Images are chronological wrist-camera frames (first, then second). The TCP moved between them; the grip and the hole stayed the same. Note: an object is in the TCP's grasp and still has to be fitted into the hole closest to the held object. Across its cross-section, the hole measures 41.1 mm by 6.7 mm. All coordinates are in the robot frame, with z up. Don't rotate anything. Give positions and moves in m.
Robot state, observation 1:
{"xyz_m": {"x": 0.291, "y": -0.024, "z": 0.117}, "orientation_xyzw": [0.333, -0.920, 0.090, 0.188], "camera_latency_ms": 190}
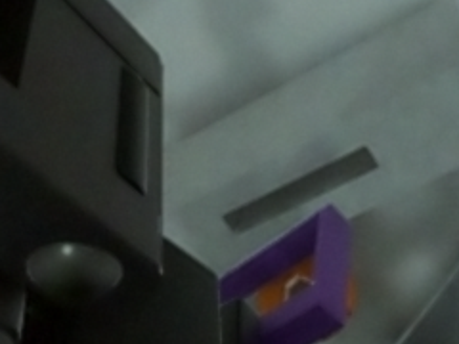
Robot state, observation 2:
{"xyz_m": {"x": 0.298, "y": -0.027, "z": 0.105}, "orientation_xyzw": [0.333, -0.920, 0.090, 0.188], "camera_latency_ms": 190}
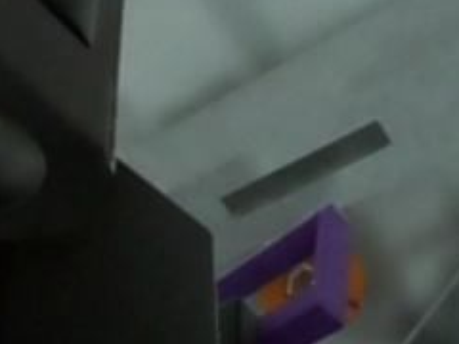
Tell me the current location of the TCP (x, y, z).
{"x": 0.298, "y": -0.027, "z": 0.105}
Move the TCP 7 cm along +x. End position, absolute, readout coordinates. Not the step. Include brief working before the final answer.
Now at {"x": 0.298, "y": -0.027, "z": 0.105}
Move by {"x": 0.070, "y": 0.000, "z": 0.000}
x: 0.298 + 0.070 = 0.368
y: -0.027 + 0.000 = -0.027
z: 0.105 + 0.000 = 0.105
=> {"x": 0.368, "y": -0.027, "z": 0.105}
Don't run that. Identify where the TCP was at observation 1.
{"x": 0.291, "y": -0.024, "z": 0.117}
